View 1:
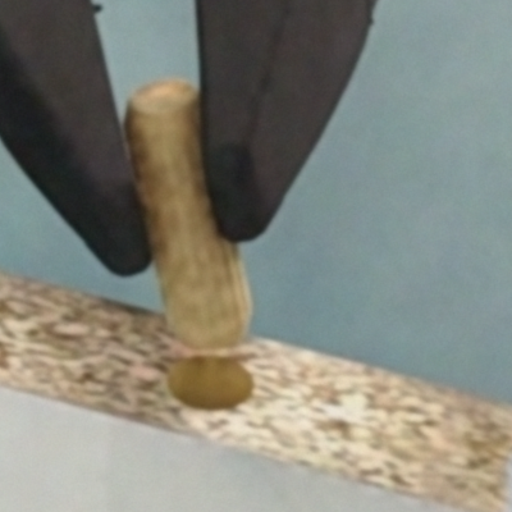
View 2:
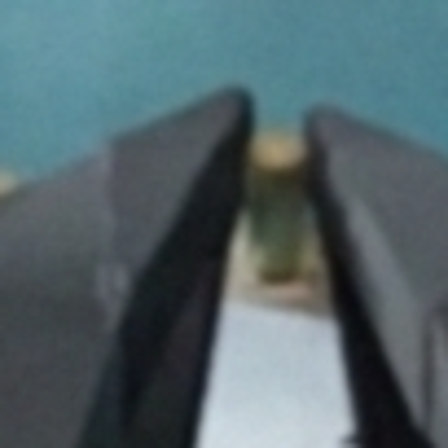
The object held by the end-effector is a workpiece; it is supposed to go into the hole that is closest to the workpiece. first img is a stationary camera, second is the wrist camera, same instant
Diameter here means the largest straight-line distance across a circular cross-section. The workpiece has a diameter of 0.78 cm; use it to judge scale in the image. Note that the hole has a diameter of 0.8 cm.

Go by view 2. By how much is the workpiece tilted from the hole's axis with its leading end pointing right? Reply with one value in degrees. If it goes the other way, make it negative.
-11
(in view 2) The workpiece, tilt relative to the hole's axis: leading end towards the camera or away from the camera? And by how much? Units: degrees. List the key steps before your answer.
Leading end at (274, 254)
20 mm back along its center line: (278, 169)
If it were straight, that would be at (236, 149)
The difference has a component of 27.1 px towards the camera
At about 5.74 px/mm, that's 27.1 / 5.74 = 4.7 mm
Its back end leans asin(4.7 / 20) = 14° that way, so its leading end points away from the camera
Answer: 14° away
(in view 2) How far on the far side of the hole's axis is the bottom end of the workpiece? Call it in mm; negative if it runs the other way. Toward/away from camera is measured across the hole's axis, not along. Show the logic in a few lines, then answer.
View 2: leading end at (274, 254), hole at (282, 264)
View 1: leading end at (213, 335), hole at (210, 383)
Let g be the gap along the axis, d the offset away from view 2's camera, and s the offset to the right in view 2
s ≈ -0.6 mm
In view 2 it looks 1.6 mm out along the axis: 0.67 g + 0.74 d = 1.6
In view 1 it looks 4.4 mm out along the axis: 0.75 g - 0.61 d - 0.24 s = 4.4
Solving: g = 4.3 mm, d = -1.7 mm
Answer: -1.7
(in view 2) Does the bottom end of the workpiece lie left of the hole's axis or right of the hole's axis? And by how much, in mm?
0.6 mm left
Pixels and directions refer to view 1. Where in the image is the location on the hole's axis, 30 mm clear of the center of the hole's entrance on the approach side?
(235, 120)
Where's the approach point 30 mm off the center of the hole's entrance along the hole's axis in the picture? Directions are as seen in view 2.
(225, 104)
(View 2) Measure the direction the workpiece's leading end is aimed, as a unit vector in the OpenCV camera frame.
[0.03, 0.63, 0.78]
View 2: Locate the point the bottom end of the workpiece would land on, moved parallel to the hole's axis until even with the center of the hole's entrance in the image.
(282, 274)
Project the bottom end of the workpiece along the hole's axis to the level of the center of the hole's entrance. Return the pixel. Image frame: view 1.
(210, 370)
